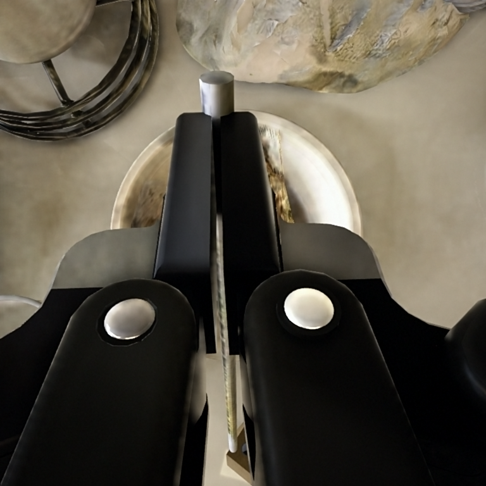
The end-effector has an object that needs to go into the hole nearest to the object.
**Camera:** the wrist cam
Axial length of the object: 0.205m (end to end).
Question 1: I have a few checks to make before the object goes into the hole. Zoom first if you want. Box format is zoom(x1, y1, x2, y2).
zoom(180, 386, 280, 486)
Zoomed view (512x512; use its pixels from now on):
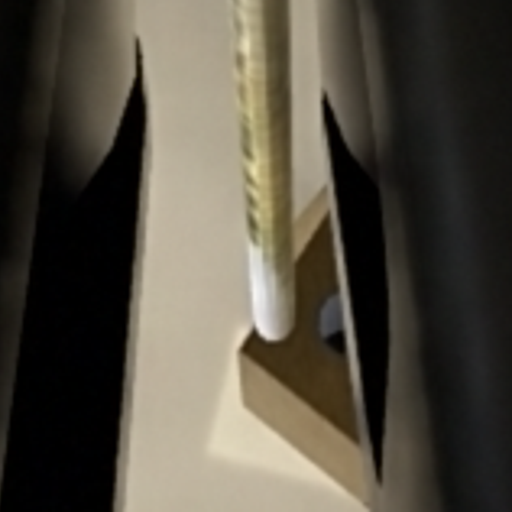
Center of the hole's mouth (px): x=347, y=322
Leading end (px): x=274, y=318
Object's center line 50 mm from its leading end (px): x=267, y=152
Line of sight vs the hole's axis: 10.0°
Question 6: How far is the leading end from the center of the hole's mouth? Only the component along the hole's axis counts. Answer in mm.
Hard to tell when looking along the axis: probably 0 to 11 mm. A side view would settle it.
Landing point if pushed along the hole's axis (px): x=274, y=327
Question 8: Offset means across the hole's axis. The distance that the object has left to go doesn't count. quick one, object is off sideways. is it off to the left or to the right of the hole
to the left
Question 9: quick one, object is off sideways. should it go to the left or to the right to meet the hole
to the right
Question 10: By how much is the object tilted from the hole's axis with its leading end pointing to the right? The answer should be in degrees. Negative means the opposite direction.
0.7
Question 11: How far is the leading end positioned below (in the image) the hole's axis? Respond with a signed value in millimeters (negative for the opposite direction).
0.5
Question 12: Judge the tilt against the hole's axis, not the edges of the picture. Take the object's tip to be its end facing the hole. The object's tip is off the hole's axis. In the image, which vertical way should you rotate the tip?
Up
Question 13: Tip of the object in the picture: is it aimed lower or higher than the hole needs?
lower
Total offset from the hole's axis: 8.1 mm
